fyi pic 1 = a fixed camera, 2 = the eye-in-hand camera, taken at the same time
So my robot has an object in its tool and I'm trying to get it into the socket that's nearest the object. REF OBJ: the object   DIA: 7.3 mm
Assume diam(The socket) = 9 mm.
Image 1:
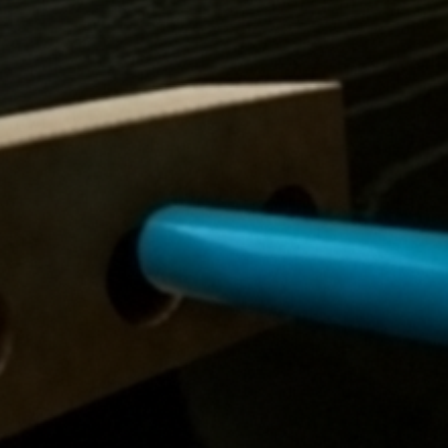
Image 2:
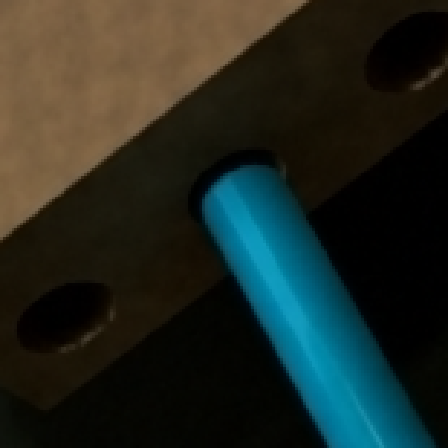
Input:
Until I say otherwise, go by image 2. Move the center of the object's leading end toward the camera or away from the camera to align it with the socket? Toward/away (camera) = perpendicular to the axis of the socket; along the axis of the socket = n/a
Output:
Away
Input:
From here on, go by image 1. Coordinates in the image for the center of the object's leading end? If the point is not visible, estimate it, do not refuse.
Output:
(165, 247)
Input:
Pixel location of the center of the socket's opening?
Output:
(147, 275)
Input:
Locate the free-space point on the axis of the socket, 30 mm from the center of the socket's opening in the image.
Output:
(434, 326)
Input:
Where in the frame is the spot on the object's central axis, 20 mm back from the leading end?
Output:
(346, 274)
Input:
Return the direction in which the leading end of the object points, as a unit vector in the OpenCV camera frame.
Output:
[-0.79, -0.08, 0.61]
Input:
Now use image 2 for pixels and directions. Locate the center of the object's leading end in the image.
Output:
(238, 189)
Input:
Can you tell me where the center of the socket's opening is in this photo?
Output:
(237, 188)
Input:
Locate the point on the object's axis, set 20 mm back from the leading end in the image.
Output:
(342, 375)
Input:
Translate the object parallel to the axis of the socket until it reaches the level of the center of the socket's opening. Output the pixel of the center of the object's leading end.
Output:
(228, 171)
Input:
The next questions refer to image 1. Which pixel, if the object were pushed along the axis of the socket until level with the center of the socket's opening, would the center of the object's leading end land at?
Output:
(149, 245)
